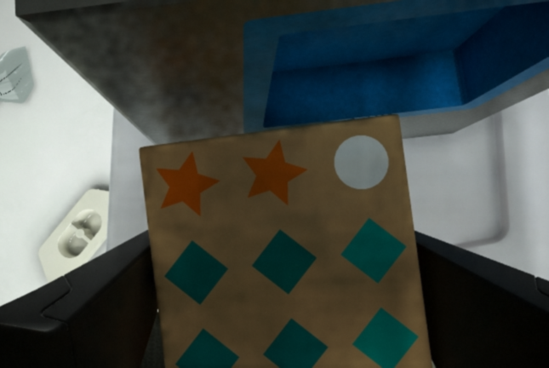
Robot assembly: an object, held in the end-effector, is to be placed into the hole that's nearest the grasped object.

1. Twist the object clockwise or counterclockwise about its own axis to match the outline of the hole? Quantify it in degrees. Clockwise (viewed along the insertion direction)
counterclockwise, 1°
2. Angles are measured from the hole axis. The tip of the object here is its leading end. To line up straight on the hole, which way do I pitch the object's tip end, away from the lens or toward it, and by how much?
Away from the lens, 6°
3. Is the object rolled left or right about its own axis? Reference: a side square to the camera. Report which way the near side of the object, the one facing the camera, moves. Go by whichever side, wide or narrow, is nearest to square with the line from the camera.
right
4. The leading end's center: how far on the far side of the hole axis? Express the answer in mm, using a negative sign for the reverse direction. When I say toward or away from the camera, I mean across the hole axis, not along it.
17
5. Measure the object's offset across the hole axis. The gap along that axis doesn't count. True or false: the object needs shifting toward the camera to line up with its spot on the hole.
True
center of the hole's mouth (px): (398, 81)
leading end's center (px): (259, 142)
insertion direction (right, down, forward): [-0.10, -0.99, 0.12]
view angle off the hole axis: 73°
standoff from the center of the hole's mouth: 6 mm
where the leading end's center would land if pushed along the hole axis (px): (257, 123)
